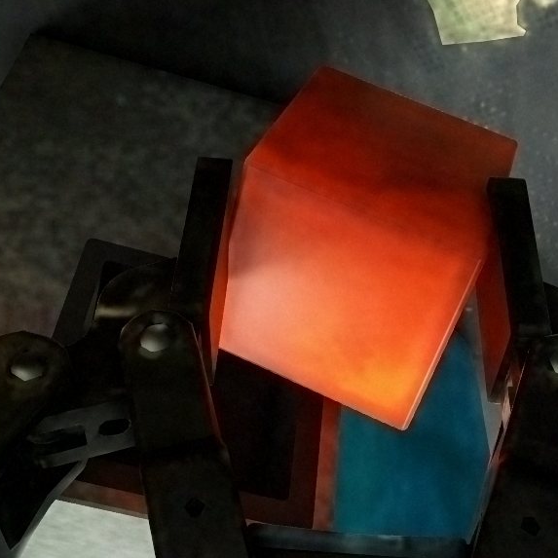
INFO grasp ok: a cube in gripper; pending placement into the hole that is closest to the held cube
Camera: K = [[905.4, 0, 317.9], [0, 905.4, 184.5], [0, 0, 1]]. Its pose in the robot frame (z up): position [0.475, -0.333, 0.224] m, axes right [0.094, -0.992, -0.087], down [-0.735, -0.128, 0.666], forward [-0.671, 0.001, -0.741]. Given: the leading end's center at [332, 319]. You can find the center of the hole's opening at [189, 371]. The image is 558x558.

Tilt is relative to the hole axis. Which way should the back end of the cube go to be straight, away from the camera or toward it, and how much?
Toward the camera, 7 degrees.
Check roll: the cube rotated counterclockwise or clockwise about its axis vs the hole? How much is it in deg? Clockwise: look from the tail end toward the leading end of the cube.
Clockwise, 16 deg
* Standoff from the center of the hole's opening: 0.015 m
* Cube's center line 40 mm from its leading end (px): [384, 179]
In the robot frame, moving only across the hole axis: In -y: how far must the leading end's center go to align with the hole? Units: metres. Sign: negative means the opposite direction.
-0.027
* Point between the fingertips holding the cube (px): [357, 191]
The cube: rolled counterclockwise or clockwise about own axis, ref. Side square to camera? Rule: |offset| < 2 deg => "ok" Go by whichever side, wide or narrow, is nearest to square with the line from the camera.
Clockwise
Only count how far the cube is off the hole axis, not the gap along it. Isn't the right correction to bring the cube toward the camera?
Yes
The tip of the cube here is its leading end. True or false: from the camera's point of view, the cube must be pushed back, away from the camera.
False
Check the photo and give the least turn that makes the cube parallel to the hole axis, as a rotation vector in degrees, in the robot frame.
[-2, -8, -3]
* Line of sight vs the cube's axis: 49 deg
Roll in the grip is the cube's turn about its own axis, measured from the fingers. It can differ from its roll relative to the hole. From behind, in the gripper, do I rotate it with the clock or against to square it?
against
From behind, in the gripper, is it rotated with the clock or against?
with
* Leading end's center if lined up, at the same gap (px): [203, 331]
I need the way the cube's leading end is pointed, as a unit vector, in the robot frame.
[-0.98, 0.15, 0.14]
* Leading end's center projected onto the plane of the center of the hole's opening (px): [313, 357]
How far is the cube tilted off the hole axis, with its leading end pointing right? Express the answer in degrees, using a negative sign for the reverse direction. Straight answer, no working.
4
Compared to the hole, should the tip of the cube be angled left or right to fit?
Left.
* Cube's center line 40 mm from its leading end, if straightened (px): [393, 198]
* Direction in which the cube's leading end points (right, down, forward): [-0.26, 0.79, 0.56]
